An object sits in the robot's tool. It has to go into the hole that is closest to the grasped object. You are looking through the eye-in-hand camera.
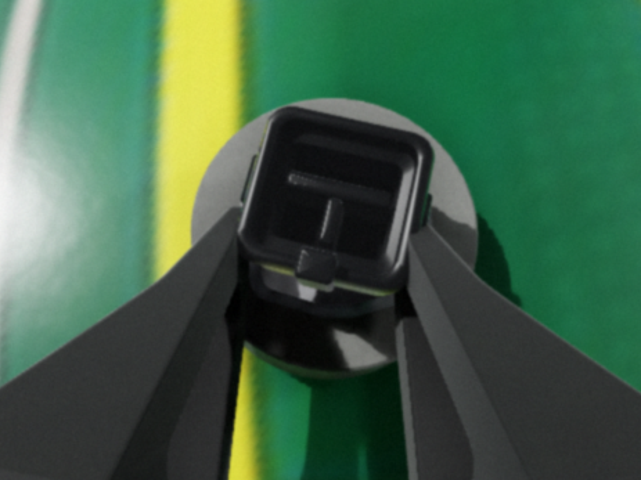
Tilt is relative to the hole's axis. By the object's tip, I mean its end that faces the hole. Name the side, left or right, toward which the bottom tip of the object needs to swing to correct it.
left
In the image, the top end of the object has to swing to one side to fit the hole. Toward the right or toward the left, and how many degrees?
Toward the right, 4°
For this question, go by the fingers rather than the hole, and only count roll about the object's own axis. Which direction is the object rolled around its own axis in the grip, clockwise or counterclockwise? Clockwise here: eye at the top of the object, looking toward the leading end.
Clockwise
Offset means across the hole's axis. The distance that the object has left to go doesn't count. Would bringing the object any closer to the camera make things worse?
Yes
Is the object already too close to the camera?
Yes
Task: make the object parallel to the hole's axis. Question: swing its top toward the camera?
No
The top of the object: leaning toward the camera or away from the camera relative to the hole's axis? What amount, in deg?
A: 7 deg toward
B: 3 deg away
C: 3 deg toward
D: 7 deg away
A
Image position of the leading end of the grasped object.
(337, 222)
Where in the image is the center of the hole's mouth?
(336, 224)
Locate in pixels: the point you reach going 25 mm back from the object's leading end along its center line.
(335, 192)
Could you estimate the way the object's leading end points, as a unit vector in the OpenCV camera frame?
[0.02, 0.39, 0.92]
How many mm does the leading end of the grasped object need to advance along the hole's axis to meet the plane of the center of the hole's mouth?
3.8 mm
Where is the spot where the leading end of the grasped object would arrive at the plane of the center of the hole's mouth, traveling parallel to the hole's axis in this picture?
(336, 227)
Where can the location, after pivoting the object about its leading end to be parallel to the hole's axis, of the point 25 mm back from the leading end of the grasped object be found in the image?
(349, 176)
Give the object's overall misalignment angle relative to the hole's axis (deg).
8 deg
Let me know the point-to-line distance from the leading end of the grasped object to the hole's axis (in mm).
0.7 mm
